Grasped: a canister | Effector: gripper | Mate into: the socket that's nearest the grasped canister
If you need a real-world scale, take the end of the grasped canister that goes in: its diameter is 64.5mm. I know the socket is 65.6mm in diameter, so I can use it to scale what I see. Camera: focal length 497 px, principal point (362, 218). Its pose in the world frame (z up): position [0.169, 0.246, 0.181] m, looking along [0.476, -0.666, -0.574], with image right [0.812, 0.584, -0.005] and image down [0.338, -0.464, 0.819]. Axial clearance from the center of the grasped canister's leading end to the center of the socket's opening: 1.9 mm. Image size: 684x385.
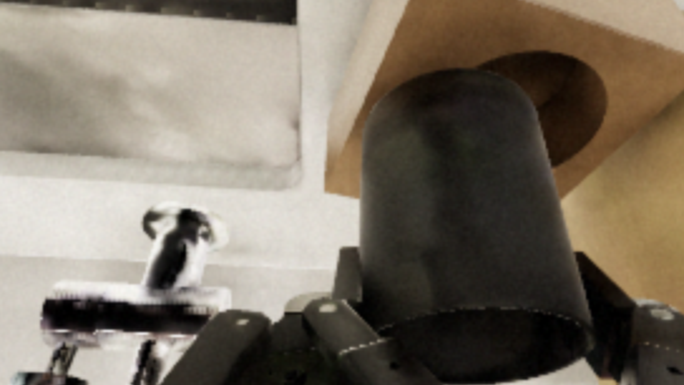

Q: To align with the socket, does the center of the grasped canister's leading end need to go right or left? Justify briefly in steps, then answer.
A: Leading end at (447, 134), socket at (512, 126)
Gap along the axis ≈ 1.9 mm
Pushed straight in, it lands at (446, 130)
Its miss has a component of 65.5 px left
Scale that way ≈ 2.78 px/mm
Offset = 65.5 / 2.78 = 23.6 mm
So: right
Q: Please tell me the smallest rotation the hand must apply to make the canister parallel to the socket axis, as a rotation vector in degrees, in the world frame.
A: [-1, 0, 0]
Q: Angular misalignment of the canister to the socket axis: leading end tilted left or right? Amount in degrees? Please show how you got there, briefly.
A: Leading end at (447, 134)
50 mm back along its center line: (460, 250)
If it were straight, that would be at (462, 249)
The difference has a component of 2.1 px left
At about 3.22 px/mm, that's 2.1 / 3.22 = 0.7 mm
Its rear end leans asin(0.7 / 50) = 1° that way, so its leading end points right
So: right, 1°
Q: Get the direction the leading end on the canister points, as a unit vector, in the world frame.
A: [0.00, 0.02, -1.00]
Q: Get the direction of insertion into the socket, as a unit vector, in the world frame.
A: [0.00, 0.00, -1.00]
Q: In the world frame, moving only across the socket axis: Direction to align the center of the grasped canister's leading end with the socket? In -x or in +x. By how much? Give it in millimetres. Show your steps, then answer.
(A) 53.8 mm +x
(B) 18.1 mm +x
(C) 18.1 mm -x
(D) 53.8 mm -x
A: Move right ≈ 23.6 mm, along [0.59, 0.81, 0.00]
Move away from the camera ≈ 5.2 mm, along [0.81, -0.59, 0.00]
x: 23.6 × 0.59 + 5.2 × 0.81 = 18.1 mm
So: B
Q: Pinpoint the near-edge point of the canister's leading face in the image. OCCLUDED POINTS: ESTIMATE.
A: (430, 68)
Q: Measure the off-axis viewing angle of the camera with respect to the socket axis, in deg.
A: 47°
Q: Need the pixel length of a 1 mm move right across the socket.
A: 2.8
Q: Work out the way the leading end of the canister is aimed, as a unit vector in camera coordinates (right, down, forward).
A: [0.01, -0.83, 0.56]
